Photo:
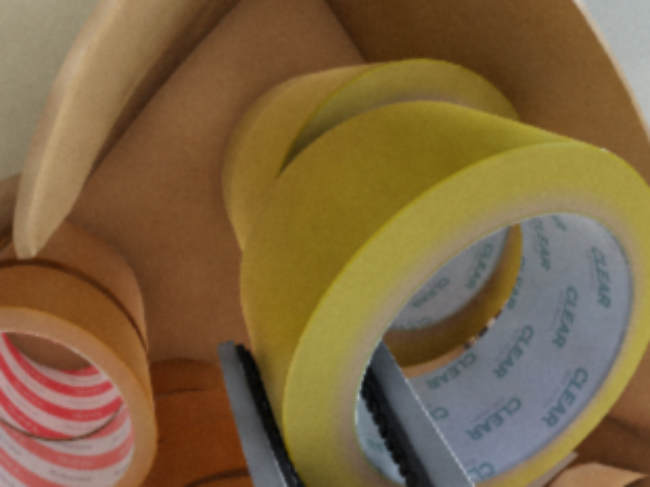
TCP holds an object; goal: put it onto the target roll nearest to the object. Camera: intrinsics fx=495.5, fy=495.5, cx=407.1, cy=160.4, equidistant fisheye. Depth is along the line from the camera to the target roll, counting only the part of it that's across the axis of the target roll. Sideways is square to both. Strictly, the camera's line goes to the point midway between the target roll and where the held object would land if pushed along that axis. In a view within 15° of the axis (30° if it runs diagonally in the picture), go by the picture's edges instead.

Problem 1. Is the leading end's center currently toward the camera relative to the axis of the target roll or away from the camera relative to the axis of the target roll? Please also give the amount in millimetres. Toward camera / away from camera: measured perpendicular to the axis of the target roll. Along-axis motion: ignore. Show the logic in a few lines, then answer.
Leading end at [412, 271], target roll at [426, 223]
Gap along the axis ≈ 10.5 mm
Pushed straight on, it lands at [397, 263]
Its miss has a component of 9.4 px toward the camera
Scale that way ≈ 2.24 px/mm
Offset = 9.4 / 2.24 = 4.2 mm
Answer: Toward, 4.2 mm
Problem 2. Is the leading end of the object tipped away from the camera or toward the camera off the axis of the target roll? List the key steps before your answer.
Leading end at [412, 271]
50 mm back along its center line: [493, 350]
If it were straight, that would be at [511, 326]
The difference has a component of 3.2 px toward the camera
At about 2.42 px/mm, that's 3.2 / 2.42 = 1.3 mm
Its back end leans asin(1.3 / 50) = 1° that way, so its leading end points away from the camera
Answer: Away
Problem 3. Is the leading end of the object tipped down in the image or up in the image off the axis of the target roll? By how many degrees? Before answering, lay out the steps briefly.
Leading end at [412, 271]
50 mm back along its center line: [493, 350]
If it were straight, that would be at [511, 326]
The difference has a component of 29.3 px down in the image
At about 3.72 px/mm, that's 29.3 / 3.72 = 7.9 mm
Its back end leans asin(7.9 / 50) = 9° that way, so its leading end points up in the image
Answer: Up, 9°
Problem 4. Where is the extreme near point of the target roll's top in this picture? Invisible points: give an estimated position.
[287, 148]
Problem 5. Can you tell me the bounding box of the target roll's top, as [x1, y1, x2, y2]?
[266, 59, 539, 370]
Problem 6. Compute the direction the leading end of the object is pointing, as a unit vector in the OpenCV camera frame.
[-0.42, -0.24, 0.87]
